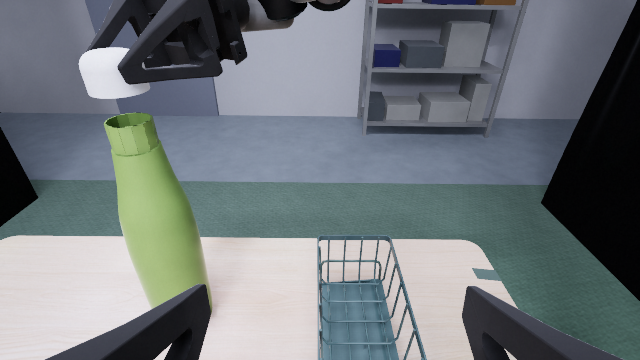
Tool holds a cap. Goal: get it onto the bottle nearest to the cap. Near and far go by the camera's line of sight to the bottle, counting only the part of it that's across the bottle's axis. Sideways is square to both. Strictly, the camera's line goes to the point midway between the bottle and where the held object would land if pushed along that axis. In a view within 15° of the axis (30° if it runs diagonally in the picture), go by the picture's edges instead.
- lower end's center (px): (120, 90)
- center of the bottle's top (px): (128, 119)
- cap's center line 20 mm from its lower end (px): (112, 64)
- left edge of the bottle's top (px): (103, 123)
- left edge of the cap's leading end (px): (88, 94)
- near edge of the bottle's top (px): (130, 126)
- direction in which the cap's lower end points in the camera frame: [-0.01, 0.86, 0.51]
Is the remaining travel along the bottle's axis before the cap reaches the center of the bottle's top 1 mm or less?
no
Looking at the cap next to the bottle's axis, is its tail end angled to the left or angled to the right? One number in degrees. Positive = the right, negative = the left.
0
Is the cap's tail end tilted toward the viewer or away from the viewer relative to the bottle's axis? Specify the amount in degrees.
0°
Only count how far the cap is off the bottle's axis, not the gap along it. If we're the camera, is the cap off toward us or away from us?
toward us
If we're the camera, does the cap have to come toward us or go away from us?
away from us
